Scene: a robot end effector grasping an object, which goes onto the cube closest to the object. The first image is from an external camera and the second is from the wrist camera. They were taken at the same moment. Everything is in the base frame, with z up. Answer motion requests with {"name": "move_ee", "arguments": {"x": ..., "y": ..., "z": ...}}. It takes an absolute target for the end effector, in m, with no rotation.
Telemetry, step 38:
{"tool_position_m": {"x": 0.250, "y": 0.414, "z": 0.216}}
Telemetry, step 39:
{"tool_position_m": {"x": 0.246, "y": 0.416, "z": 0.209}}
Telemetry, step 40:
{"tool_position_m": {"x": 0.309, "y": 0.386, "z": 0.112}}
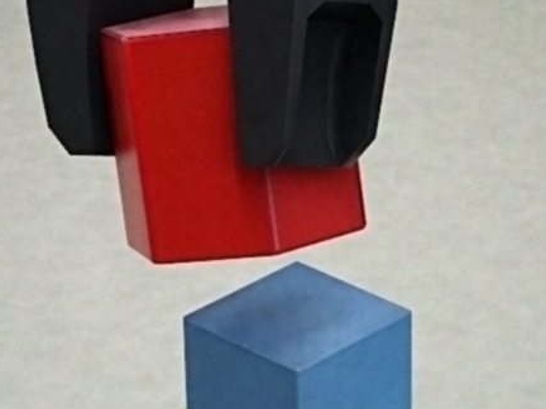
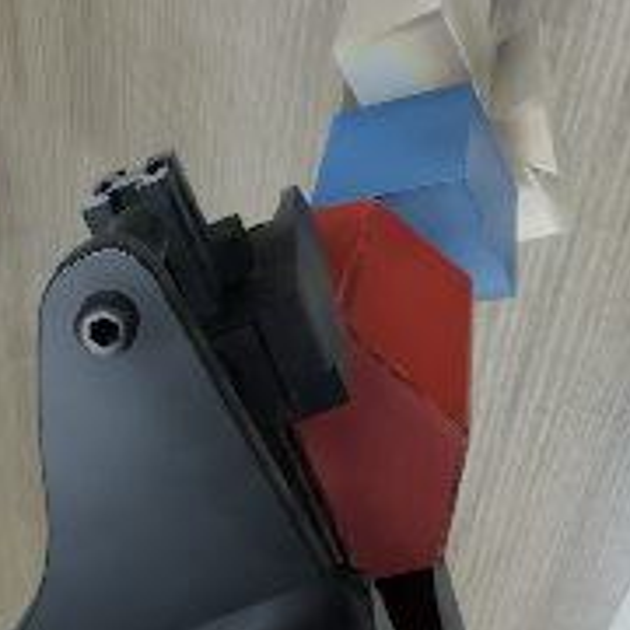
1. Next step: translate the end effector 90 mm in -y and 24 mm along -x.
{"name": "move_ee", "arguments": {"x": 0.285, "y": 0.296, "z": 0.112}}

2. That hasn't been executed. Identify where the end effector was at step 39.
{"x": 0.246, "y": 0.416, "z": 0.209}

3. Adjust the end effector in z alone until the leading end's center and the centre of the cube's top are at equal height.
{"name": "move_ee", "arguments": {"x": 0.309, "y": 0.386, "z": 0.095}}
